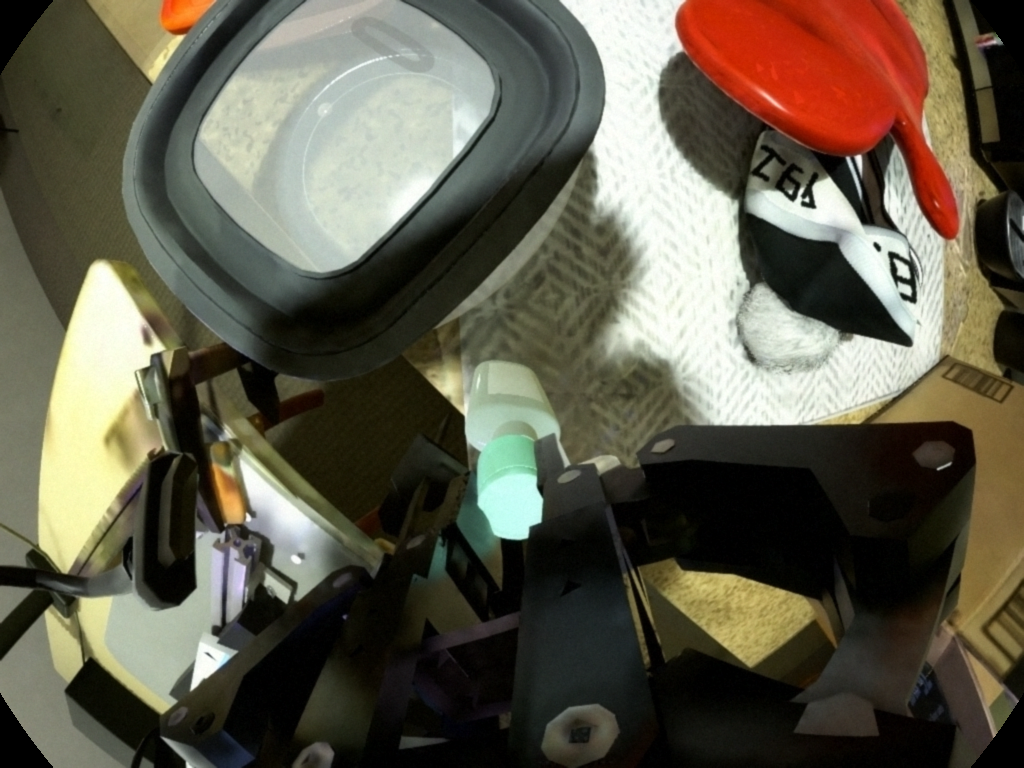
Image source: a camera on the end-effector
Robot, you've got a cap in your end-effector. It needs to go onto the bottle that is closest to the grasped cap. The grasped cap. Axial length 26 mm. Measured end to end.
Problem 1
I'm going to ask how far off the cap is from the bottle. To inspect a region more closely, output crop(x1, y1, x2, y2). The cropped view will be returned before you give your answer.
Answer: crop(460, 410, 580, 530)
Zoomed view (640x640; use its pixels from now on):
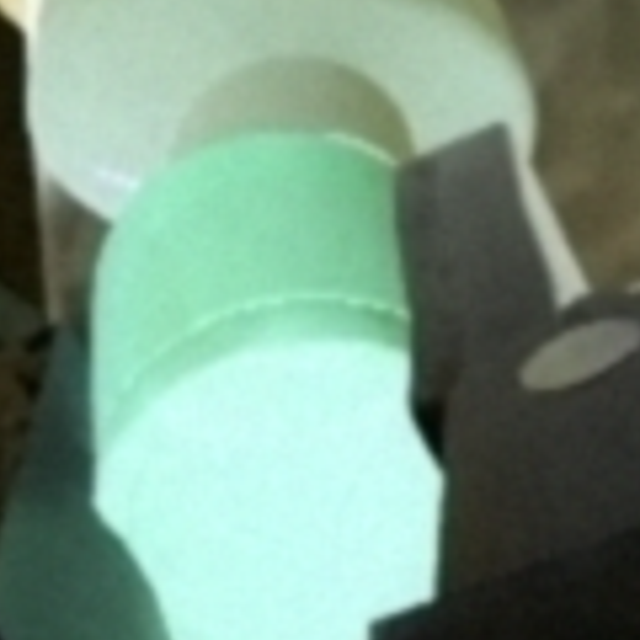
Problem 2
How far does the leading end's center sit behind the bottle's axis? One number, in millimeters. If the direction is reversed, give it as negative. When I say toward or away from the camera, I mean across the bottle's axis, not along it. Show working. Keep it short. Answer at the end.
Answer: Leading end at [276, 294], bottle at [305, 252]
Gap along the axis ≈ 9.2 mm
Pushed straight on, it lands at [268, 229]
Its miss has a component of 27.4 px toward the viewer
Scale that way ≈ 13.55 px/mm
Offset = 27.4 / 13.55 = 2.0 mm
Final answer: -2.0
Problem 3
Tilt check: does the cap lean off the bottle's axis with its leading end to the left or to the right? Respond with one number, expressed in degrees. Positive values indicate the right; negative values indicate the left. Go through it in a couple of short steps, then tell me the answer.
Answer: Leading end at [276, 294]
20 mm back along its center line: [302, 470]
If it were straight, that would be at [296, 465]
The difference has a component of 5.5 px to the right
At about 18.66 px/mm, that's 5.5 / 18.66 = 0.3 mm
Its tail end leans asin(0.3 / 20) = 1° that way, so its leading end points to the left
Final answer: -1
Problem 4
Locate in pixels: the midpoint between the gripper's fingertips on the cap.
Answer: [303, 399]
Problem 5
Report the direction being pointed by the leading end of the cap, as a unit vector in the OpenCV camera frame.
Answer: [-0.07, -0.30, 0.95]
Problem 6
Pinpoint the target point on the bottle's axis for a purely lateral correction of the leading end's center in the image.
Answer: [314, 318]
